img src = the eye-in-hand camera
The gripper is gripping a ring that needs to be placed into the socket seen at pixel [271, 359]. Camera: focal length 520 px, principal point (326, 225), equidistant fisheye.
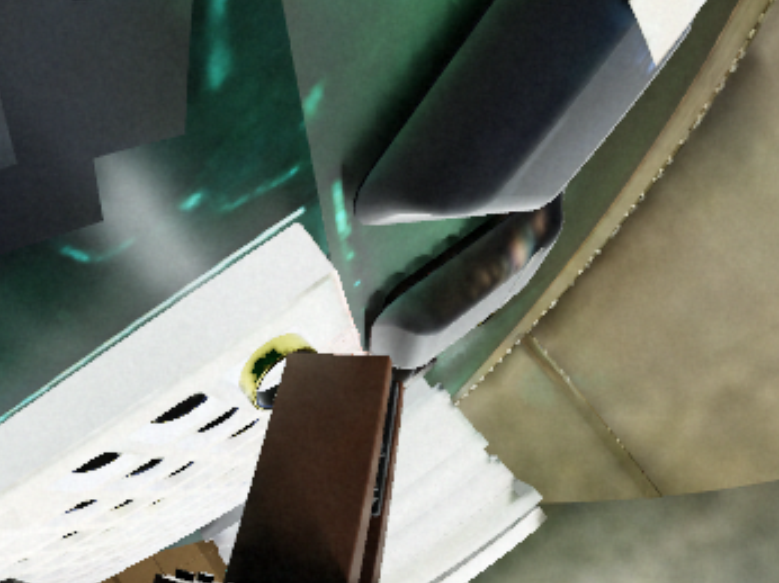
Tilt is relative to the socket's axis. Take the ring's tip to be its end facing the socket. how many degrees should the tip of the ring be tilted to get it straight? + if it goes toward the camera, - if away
+15.5°
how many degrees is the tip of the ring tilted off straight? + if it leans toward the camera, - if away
-15.5°
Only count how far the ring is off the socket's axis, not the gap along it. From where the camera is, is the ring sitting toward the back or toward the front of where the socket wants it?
front
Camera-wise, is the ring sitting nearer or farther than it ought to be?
nearer
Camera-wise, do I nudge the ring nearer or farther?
farther
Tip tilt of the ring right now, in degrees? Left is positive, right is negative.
+7.5°
